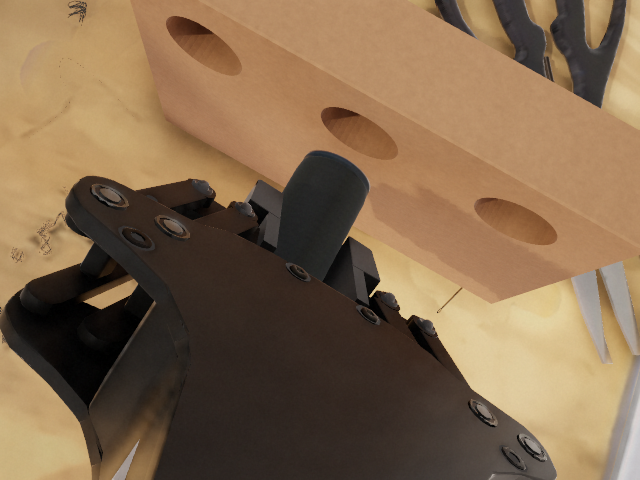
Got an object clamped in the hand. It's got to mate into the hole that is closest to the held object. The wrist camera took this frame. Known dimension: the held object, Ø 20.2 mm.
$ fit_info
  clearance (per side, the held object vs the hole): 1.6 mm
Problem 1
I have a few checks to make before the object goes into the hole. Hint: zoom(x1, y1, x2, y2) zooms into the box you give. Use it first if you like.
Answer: zoom(210, 50, 470, 310)
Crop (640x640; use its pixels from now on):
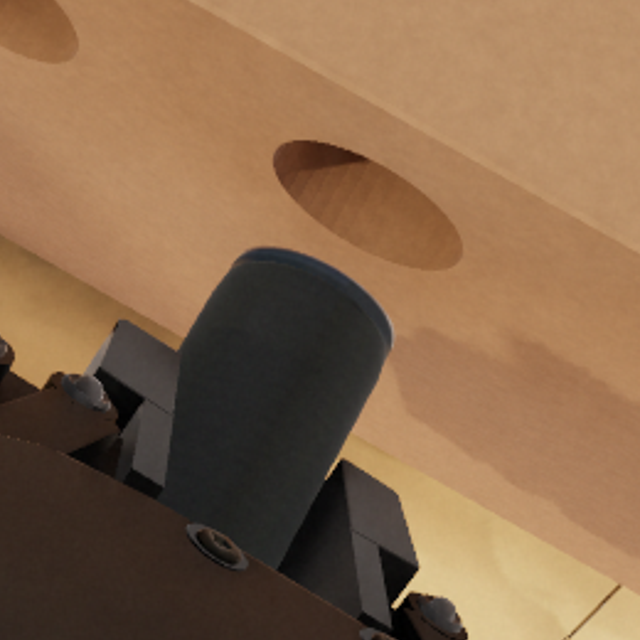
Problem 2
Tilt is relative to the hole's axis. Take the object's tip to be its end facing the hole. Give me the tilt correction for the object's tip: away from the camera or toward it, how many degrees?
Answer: Toward the camera, 8°
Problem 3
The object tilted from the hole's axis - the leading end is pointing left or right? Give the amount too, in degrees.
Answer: 0°
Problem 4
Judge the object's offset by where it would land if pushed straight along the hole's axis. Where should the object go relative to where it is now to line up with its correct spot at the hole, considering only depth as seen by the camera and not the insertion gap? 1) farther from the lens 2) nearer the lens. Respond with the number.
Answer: 2
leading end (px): (313, 303)
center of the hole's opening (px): (366, 207)
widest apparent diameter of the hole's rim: 215 px
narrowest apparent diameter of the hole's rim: 83 px
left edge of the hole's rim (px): (273, 153)
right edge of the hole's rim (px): (459, 261)
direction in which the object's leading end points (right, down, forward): [0.45, -0.82, 0.36]
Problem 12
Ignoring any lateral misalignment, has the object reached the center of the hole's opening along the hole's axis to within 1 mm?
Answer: no
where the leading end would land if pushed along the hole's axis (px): (364, 215)
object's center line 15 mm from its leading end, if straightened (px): (247, 419)
